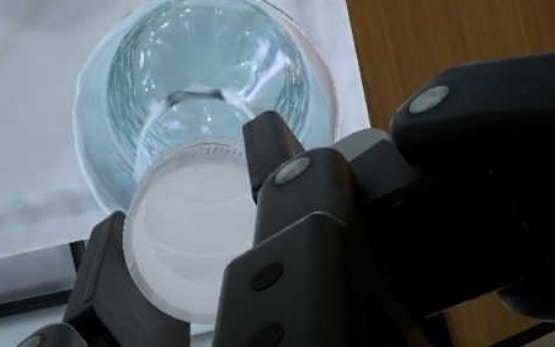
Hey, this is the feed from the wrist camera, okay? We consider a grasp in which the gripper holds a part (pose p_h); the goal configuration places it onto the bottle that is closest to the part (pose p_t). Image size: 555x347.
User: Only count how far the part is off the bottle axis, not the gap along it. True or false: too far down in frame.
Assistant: True
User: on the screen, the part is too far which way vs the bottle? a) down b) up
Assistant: a
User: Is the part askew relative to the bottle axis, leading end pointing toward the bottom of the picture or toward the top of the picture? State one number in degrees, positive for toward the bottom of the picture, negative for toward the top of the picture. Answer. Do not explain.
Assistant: +1.2
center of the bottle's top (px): [202, 165]
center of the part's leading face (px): [213, 217]
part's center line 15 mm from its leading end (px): [207, 243]
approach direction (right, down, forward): [-0.04, -0.10, 0.99]
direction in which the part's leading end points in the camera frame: [0.02, -0.08, 1.00]
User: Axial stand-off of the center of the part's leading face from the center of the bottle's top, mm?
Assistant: Can't tell exactly from nearly end-on: about 0 to 12 mm. A side view would settle it.
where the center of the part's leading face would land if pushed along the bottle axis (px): [213, 208]
